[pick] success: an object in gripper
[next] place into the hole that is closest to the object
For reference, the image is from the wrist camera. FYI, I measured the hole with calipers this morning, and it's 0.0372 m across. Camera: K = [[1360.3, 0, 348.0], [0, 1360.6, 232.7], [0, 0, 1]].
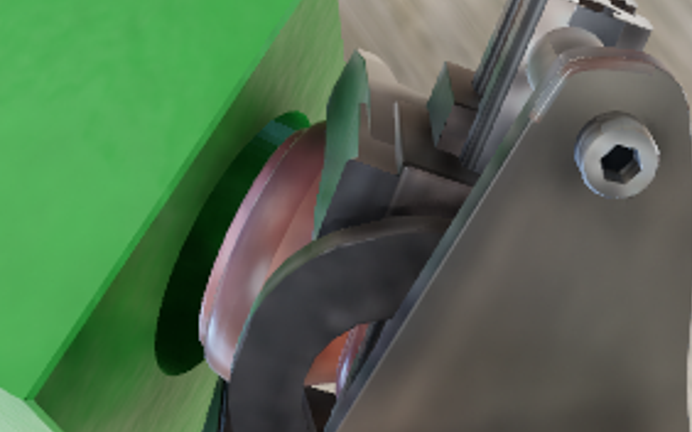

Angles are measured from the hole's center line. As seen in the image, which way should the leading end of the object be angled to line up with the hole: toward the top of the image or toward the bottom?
top
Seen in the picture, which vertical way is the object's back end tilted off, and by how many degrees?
Up, 2°
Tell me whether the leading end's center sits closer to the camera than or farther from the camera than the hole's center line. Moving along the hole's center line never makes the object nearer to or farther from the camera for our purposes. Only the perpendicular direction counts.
Closer
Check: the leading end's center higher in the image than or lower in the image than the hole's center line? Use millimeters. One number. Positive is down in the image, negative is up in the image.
-1.9
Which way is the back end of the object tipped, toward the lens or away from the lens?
Away from the lens
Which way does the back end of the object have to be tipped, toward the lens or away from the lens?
Toward the lens
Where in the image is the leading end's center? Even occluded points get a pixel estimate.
(256, 237)
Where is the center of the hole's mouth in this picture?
(238, 245)
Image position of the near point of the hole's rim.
(193, 223)
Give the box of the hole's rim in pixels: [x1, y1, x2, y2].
[155, 111, 312, 376]
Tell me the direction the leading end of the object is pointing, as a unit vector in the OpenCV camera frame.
[-0.89, -0.42, 0.16]
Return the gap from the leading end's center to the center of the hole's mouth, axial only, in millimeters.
3.2
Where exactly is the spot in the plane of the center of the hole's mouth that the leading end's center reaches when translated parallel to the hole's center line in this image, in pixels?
(234, 225)
